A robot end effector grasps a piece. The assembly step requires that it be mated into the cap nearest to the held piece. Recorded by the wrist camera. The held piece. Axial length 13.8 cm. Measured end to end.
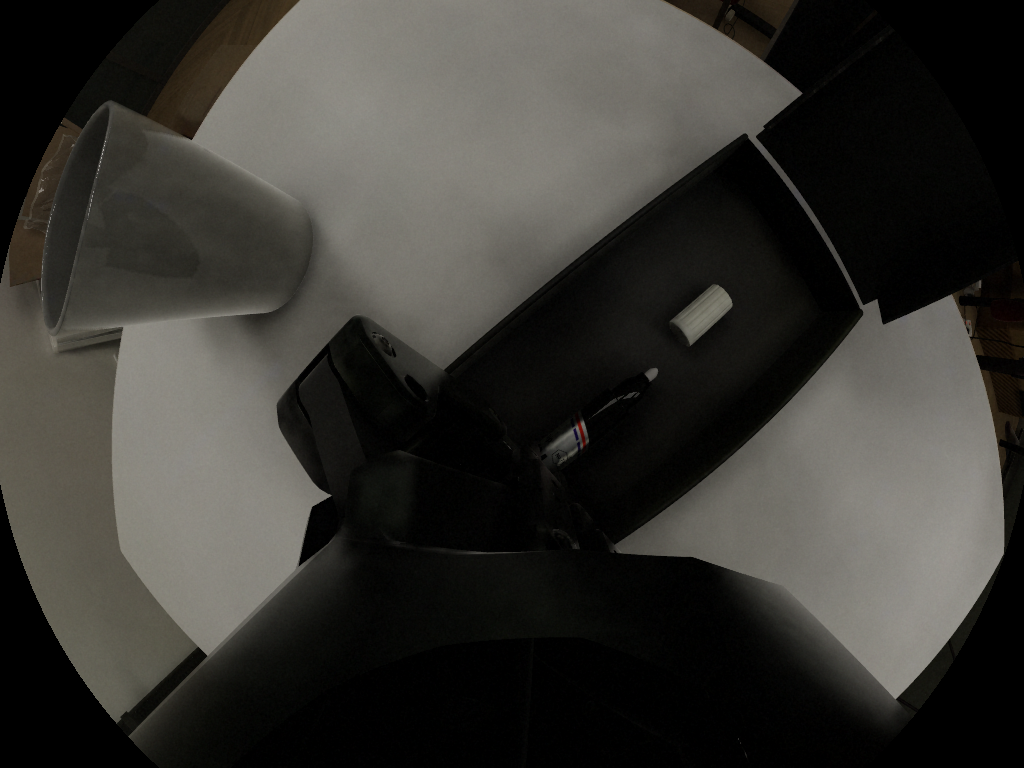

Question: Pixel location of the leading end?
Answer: (657, 368)
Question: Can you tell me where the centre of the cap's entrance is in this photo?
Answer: (678, 334)
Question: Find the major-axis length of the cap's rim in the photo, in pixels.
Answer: 28
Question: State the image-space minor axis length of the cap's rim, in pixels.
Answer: 7
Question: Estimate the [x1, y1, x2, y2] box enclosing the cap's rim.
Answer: [669, 323, 687, 345]
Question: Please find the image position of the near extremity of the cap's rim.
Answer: (681, 331)
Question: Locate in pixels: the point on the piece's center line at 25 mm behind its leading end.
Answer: (611, 407)
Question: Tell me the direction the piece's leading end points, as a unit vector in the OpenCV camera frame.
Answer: [0.75, -0.63, -0.18]
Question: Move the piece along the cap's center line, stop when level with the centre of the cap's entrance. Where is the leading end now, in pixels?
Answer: (687, 343)
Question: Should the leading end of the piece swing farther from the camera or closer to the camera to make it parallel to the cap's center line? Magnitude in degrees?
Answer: 1° farther
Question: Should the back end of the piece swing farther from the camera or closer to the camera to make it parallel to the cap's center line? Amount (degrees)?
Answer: 1° closer
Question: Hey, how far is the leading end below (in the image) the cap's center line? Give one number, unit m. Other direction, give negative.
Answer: 0.0050
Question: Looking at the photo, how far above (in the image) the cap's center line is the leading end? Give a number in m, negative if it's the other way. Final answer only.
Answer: -0.0050
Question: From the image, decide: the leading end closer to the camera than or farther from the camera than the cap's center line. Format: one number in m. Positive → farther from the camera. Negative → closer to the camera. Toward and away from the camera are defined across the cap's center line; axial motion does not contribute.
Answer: -0.0018
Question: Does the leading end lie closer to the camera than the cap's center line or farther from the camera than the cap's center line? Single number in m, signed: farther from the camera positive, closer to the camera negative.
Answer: -0.0018
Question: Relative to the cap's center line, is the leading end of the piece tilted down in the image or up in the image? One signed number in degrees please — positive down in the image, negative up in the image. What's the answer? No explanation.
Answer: 0
